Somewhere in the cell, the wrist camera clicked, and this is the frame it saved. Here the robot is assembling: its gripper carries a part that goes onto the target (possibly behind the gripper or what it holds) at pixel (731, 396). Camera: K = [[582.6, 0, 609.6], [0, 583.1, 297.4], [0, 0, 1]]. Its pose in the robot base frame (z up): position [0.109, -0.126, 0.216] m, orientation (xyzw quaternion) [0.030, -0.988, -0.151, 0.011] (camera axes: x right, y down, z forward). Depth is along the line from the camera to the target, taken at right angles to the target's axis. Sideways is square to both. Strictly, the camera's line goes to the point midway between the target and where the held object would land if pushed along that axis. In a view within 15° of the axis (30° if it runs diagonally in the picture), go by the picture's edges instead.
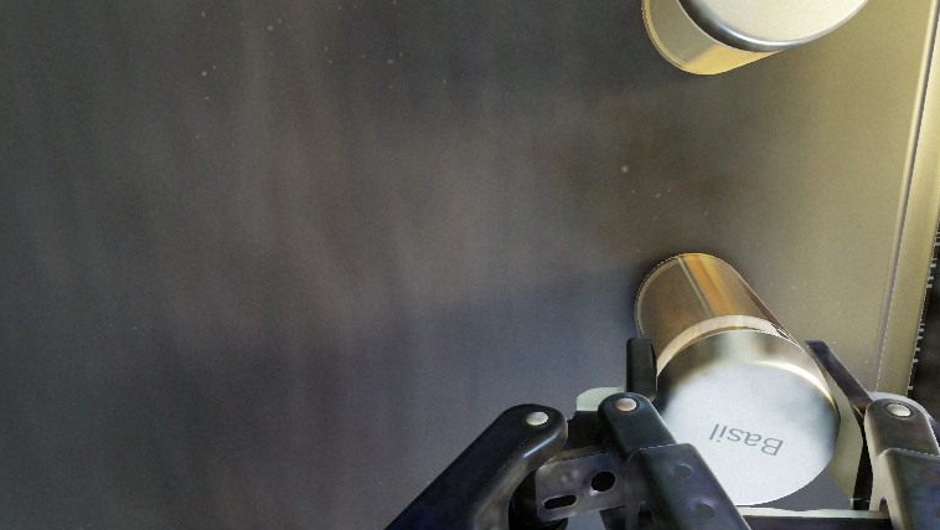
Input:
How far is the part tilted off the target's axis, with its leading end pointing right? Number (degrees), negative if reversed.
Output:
6
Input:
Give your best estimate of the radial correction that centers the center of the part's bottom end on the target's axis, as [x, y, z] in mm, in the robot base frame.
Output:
[0.2, 0.3, 0.0]
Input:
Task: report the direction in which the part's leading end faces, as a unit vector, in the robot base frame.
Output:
[-0.03, -0.17, -0.98]
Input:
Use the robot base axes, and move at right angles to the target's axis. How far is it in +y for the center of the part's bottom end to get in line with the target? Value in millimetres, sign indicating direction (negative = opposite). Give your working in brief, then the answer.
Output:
Move right ≈ -0.3 mm, along [-0.87, -0.49, 0.00]
Move away from the camera ≈ 0.2 mm, along [-0.49, 0.87, 0.00]
y: -0.3 × -0.49 + 0.2 × 0.87 = 0.3 mm
Final answer: 0.3
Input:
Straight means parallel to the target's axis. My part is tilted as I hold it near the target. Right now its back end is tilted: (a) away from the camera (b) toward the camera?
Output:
a
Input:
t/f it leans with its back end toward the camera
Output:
false
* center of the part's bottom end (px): (736, 403)
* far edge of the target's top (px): (761, 460)
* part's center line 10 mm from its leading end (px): (743, 429)
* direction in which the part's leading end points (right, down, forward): [0.03, -0.46, 0.89]
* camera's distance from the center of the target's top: 15.9 cm
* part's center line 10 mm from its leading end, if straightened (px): (745, 422)
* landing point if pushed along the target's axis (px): (732, 395)
